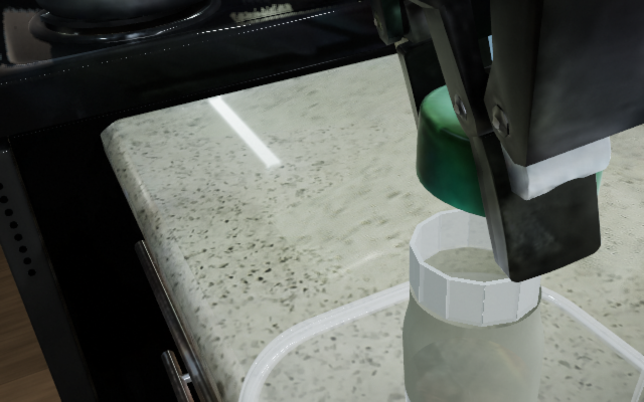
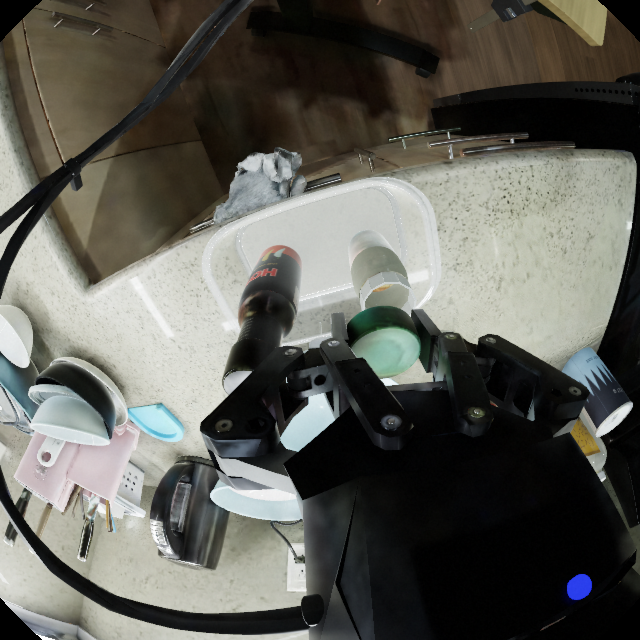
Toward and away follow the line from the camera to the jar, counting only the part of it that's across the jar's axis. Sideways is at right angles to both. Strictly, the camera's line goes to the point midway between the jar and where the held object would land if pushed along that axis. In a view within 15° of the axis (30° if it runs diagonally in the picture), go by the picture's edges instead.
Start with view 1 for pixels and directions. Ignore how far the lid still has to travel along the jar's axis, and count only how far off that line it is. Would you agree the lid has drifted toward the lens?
Yes
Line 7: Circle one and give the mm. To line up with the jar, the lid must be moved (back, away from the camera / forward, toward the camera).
Back, away from the camera, 10.2 mm
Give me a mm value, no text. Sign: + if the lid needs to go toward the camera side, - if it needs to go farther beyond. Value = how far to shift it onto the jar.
-10.2
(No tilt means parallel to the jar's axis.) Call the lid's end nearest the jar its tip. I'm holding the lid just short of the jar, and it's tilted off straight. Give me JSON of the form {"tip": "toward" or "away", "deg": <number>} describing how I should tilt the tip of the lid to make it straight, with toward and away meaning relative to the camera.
{"tip": "away", "deg": 1.5}
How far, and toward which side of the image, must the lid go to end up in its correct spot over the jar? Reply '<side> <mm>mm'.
left 5.7mm
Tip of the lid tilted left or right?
Left
